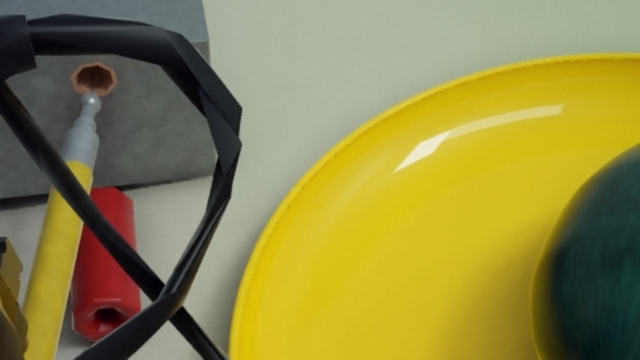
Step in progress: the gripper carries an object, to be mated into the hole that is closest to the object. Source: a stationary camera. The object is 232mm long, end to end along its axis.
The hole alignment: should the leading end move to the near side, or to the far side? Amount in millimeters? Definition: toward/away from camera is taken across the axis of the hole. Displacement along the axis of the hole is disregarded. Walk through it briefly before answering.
Leading end at [92, 92], hole at [94, 80]
Gap along the axis ≈ 8.3 mm
Pushed straight in, it lands at [91, 73]
Its miss has a component of 6.8 px to the near side
Scale that way ≈ 2.8 px/mm
Offset = 6.8 / 2.8 = 2.4 mm
Answer: Far side, 2.4 mm
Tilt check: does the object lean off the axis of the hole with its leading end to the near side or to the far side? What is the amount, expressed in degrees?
Near side, 3°
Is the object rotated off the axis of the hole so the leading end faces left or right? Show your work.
Leading end at [92, 92]
50 mm back along its center line: [61, 232]
If it were straight, that would be at [101, 224]
The difference has a component of 40.8 px left
At about 4.16 px/mm, that's 40.8 / 4.16 = 9.8 mm
Its rear end leans asin(9.8 / 50) = 11° that way, so its leading end points right
Answer: Right
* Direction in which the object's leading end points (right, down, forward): [0.03, -0.73, 0.68]
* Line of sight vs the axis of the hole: 39°
